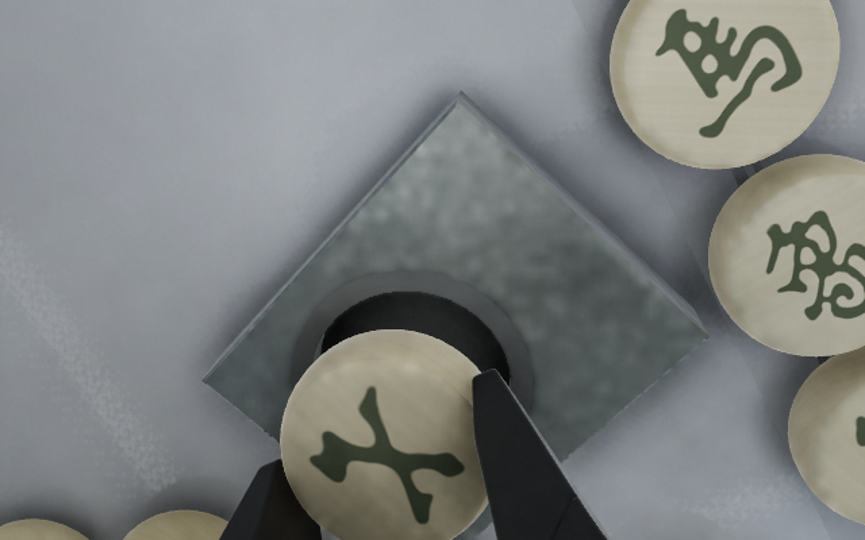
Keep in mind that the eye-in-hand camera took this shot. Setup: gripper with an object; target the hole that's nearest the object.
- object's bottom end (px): (400, 423)
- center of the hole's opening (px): (410, 384)
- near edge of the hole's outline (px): (432, 294)
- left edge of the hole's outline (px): (313, 360)
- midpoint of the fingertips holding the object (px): (386, 437)
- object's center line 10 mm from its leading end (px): (388, 449)
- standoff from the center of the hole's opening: 18 mm
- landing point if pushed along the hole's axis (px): (412, 377)
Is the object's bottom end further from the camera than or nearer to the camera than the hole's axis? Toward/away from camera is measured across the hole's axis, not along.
nearer
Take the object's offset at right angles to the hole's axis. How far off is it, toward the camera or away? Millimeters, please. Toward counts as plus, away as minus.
+2 mm
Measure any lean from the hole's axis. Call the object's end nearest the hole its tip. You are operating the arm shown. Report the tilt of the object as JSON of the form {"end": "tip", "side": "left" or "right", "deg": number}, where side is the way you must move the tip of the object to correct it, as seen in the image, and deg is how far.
{"end": "tip", "side": "left", "deg": 4.9}
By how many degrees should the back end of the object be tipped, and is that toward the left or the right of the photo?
4.9°, toward the right.
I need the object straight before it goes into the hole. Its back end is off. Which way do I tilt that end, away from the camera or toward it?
Away from the camera.
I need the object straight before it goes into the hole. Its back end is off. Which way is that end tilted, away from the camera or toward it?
Toward the camera.
